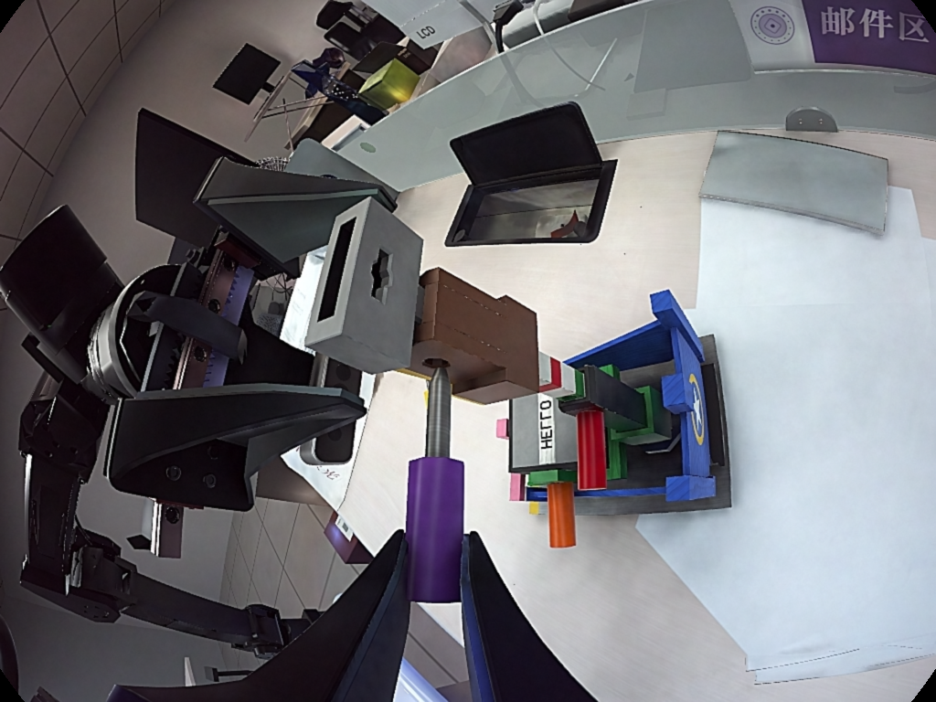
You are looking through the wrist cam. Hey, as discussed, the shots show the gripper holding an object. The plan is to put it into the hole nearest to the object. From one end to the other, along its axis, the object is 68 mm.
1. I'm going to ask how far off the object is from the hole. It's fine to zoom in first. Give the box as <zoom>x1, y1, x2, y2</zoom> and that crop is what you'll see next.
<zoom>360, 340, 500, 480</zoom>
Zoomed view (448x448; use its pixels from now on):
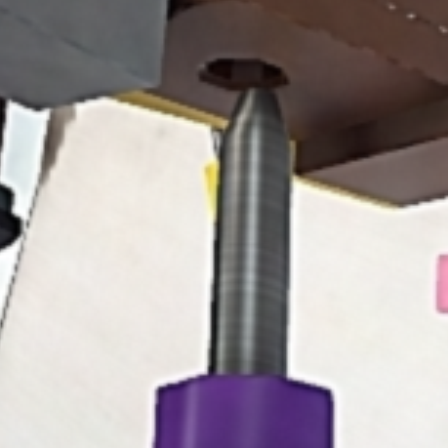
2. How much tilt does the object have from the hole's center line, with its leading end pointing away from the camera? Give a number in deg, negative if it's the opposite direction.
9.0
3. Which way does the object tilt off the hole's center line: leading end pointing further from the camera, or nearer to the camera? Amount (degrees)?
further, 9.0°
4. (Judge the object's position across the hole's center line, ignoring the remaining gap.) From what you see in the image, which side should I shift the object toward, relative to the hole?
The left
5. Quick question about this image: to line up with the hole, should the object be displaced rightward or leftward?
It should be displaced leftward.
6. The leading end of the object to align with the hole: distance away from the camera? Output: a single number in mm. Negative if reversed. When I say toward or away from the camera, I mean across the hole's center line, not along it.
2
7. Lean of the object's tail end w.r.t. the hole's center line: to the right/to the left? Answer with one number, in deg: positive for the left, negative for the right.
-0.9
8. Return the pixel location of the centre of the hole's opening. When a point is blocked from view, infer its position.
x=242, y=74
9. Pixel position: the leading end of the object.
x=258, y=95
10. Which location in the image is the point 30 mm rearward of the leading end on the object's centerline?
x=247, y=396
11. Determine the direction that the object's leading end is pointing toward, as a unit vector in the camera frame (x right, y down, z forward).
[0.00, -0.85, 0.52]
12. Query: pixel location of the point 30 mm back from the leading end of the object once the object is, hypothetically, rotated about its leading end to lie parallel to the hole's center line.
x=241, y=405
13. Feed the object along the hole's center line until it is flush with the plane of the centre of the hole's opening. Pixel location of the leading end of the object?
x=259, y=69
